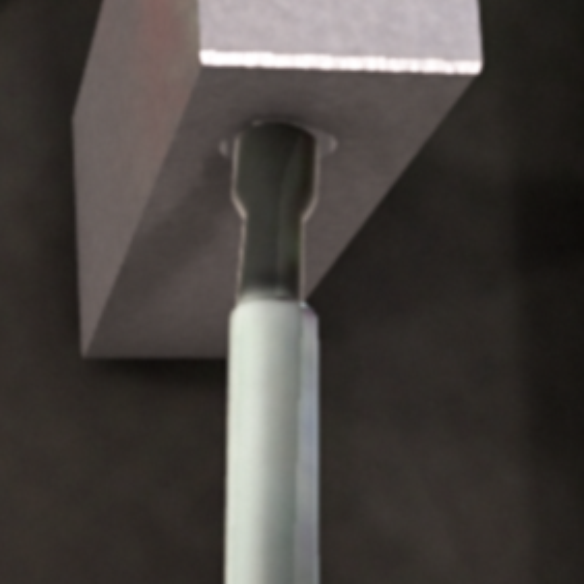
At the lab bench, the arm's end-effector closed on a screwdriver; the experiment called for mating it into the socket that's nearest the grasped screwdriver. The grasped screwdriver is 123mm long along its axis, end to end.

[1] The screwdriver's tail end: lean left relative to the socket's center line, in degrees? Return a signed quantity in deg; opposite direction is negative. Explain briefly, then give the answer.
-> Leading end at [277, 138]
30 mm back along its center line: [273, 530]
If it were straight, that would be at [300, 552]
The difference has a component of 24.7 px left
At about 14.8 px/mm, that's 24.7 / 14.8 = 1.7 mm
Its tail end leans asin(1.7 / 30) = 3° that way, so its leading end points right
=> 3
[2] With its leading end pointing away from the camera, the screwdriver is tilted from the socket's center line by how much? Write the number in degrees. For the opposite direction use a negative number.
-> 12
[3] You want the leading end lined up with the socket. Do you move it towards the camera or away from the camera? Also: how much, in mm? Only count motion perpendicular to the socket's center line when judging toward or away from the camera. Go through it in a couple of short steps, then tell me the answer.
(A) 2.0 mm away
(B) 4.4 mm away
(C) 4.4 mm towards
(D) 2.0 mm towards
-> Leading end at [277, 138], socket at [278, 146]
Gap along the axis ≈ 1.0 mm
Pushed straight in, it lands at [276, 125]
Its miss has a component of 21.6 px towards the camera
Scale that way ≈ 4.91 px/mm
Offset = 21.6 / 4.91 = 4.4 mm
=> B
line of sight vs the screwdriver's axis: 58°
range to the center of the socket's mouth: 14.5 cm
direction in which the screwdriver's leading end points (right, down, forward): [0.00, -0.93, 0.36]
